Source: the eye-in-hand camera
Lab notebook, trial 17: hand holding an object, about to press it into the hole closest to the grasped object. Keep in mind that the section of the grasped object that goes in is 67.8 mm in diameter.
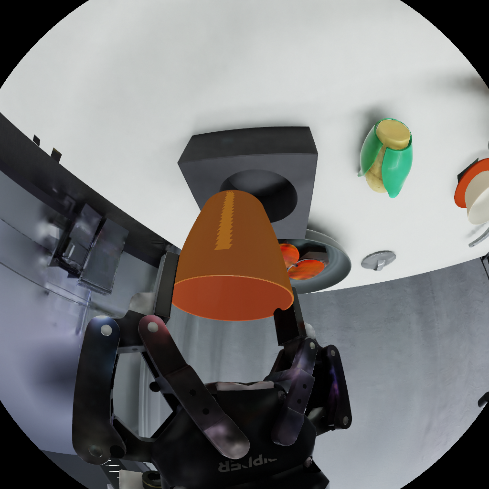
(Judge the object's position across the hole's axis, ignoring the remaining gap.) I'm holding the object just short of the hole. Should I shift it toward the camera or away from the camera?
I should shift it toward the camera.

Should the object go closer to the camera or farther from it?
Closer

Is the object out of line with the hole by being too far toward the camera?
No

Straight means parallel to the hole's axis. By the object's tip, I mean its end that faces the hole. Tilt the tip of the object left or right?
Right

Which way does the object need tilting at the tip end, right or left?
Right

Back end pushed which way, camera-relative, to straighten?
Away from the camera.

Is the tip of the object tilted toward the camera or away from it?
away

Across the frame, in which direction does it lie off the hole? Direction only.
left

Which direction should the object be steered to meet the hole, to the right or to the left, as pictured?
It should be steered to the right.
